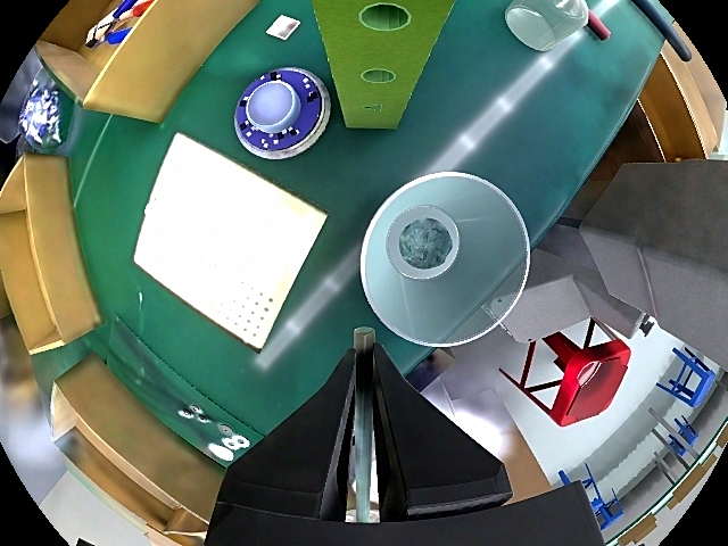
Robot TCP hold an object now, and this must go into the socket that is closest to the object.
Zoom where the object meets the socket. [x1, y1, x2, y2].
[190, 30, 640, 480]
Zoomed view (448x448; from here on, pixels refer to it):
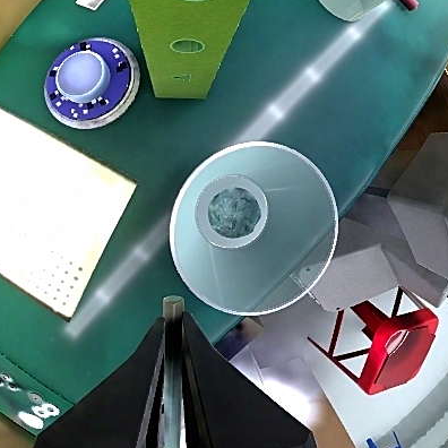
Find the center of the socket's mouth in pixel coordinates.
(187, 46)
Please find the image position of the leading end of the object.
(173, 298)
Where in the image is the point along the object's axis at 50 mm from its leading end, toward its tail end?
(172, 396)
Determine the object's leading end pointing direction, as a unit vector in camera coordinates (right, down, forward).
[0.01, -0.99, -0.14]
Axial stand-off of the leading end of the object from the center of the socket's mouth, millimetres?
94.6 mm
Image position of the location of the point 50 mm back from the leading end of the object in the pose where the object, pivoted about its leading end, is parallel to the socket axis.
(171, 387)
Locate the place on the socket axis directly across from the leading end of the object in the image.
(180, 304)
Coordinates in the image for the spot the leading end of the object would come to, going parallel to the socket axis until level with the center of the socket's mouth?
(179, 51)
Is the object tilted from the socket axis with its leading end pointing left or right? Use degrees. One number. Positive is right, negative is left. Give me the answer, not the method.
-0.9
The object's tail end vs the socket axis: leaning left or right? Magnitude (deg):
Right, 0.9 degrees
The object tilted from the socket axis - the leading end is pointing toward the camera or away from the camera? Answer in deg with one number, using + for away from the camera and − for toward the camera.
7.0
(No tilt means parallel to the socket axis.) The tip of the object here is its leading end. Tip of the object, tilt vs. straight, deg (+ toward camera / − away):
-7.0°
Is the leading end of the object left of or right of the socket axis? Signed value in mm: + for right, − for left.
-2.8
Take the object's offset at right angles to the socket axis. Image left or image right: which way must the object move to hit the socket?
Image right
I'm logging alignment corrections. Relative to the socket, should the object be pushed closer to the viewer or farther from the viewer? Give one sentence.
It should be pushed closer to the viewer.
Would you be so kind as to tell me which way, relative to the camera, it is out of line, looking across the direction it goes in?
Away from the camera
